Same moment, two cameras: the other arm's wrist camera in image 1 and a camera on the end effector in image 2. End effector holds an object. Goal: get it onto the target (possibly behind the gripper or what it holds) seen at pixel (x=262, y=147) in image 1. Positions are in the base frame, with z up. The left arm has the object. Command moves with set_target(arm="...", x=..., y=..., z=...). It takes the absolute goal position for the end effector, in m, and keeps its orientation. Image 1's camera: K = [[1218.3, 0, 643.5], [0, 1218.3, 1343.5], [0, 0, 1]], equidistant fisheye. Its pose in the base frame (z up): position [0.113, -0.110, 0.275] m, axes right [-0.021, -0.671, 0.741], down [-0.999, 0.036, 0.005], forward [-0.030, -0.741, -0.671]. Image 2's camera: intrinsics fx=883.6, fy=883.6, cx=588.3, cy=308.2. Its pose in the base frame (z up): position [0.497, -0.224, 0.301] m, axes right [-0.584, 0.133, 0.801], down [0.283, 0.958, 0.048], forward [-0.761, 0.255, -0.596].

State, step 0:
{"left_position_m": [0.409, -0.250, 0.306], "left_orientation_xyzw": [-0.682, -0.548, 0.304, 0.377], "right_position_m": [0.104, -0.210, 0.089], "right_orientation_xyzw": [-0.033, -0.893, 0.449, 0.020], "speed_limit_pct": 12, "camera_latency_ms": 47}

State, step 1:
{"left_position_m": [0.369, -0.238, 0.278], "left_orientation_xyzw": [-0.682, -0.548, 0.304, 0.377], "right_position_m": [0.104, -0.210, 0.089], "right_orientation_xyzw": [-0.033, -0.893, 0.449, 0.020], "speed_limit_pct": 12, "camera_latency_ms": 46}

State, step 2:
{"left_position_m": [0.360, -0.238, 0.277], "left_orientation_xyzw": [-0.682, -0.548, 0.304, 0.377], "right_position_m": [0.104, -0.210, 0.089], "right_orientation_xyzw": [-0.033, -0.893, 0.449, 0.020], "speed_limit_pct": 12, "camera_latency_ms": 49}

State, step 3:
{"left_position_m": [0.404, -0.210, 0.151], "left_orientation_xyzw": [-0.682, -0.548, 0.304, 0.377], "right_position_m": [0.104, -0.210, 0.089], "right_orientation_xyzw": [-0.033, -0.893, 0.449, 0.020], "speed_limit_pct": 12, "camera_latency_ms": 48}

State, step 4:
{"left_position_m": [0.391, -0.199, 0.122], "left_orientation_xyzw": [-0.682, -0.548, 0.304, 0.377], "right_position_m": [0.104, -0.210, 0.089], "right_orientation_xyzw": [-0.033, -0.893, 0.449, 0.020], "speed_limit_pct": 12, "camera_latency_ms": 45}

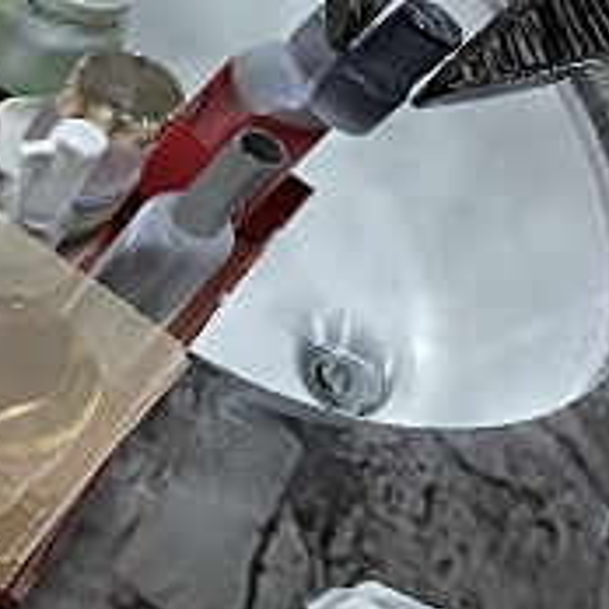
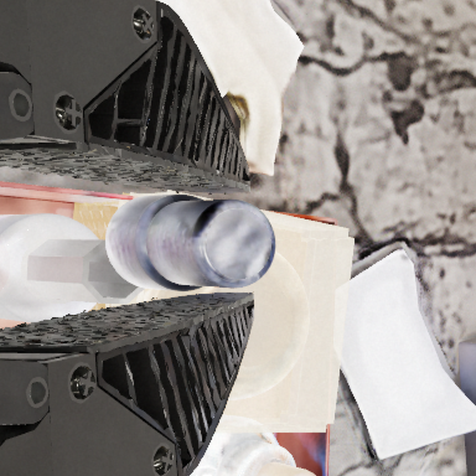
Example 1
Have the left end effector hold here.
set_target(arm="left", x=0.391, y=-0.199, z=0.122)
